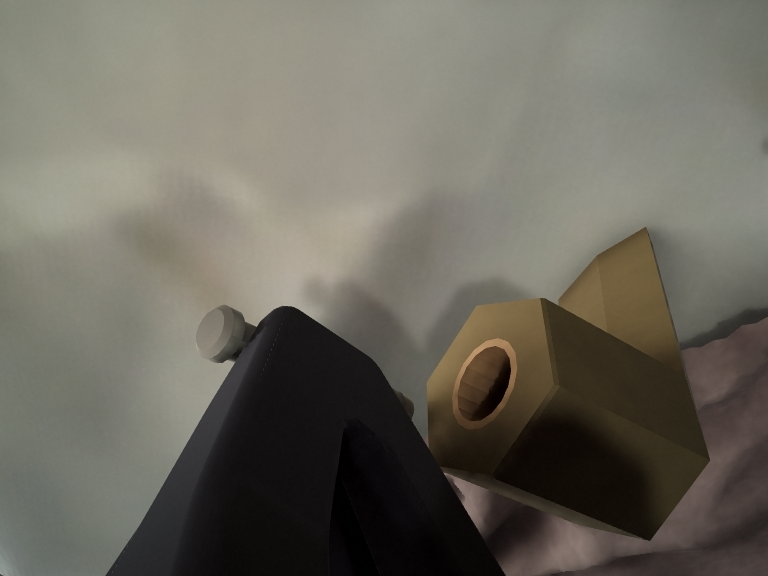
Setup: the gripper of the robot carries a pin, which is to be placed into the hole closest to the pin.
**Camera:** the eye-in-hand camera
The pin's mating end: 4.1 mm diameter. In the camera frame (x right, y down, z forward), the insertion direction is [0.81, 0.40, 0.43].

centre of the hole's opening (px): (483, 383)
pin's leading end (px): (402, 411)
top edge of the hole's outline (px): (498, 346)
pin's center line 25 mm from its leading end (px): (245, 344)
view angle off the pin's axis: 42.9 degrees
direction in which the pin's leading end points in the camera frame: [0.64, 0.37, 0.67]
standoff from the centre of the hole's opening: 2.9 mm
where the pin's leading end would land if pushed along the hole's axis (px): (421, 419)
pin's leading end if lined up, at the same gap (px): (463, 374)
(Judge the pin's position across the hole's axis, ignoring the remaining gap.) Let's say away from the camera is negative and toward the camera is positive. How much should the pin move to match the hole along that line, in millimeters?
+8.9 mm
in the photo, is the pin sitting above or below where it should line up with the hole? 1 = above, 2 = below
2
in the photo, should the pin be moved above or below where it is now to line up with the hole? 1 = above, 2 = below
1
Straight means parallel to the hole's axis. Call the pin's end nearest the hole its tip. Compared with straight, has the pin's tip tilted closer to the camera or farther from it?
Farther from the camera.
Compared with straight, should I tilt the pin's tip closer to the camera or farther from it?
Closer to the camera.
